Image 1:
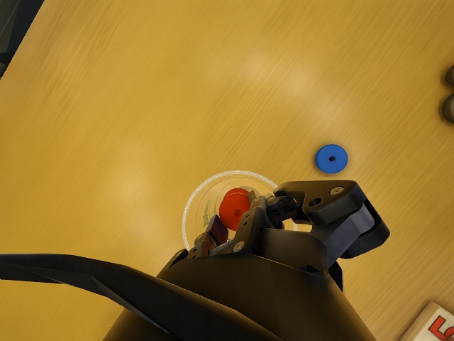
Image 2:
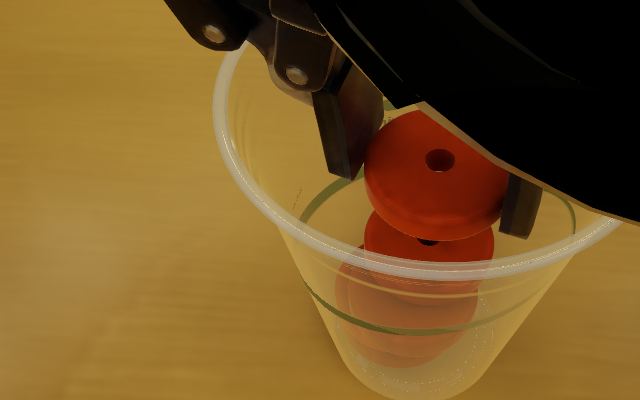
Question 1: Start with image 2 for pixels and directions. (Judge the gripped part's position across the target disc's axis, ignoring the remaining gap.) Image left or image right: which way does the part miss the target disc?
Image right

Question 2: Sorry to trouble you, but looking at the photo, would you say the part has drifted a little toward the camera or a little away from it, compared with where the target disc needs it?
toward

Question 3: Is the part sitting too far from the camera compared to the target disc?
No
